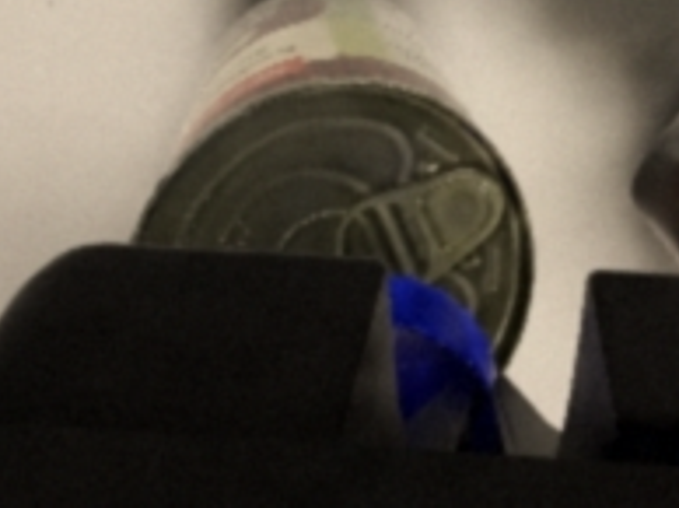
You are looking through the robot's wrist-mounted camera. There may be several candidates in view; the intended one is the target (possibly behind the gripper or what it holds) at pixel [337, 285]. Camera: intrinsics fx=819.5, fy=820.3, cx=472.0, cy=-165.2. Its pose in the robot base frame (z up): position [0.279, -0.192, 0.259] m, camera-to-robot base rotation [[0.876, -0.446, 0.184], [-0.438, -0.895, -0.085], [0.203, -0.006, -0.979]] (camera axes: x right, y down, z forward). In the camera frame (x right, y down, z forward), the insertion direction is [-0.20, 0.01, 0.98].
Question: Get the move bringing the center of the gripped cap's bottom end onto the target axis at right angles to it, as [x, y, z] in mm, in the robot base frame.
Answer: [-1.8, 11.9, 0.0]
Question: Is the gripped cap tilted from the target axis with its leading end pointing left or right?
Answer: Right
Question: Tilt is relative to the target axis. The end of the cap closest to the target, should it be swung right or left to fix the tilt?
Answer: It should be swung left.
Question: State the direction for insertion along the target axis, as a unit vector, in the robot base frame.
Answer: [0.00, 0.00, -1.00]
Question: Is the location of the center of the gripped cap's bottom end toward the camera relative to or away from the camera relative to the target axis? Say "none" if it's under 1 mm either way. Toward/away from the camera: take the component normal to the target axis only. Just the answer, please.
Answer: Away
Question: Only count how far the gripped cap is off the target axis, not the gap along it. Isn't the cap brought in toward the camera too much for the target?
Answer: No
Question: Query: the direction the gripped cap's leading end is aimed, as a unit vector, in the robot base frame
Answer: [0.29, 0.07, -0.95]
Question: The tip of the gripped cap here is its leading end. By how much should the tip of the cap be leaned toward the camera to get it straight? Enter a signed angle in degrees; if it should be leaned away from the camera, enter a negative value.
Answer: -10°
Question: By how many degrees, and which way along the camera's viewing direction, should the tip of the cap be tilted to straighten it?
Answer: 10° away from the camera
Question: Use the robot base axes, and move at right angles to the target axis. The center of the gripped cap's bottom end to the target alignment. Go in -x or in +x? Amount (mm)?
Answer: -x, 2 mm
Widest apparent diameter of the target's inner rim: 426 px
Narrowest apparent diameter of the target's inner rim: 379 px
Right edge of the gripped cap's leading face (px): [496, 364]
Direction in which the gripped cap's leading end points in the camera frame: [0.03, -0.19, 0.98]
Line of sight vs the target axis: 28°
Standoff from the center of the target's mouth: 10 mm
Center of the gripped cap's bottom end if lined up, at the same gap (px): [340, 316]
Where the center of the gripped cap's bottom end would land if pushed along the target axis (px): [375, 335]
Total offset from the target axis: 12 mm
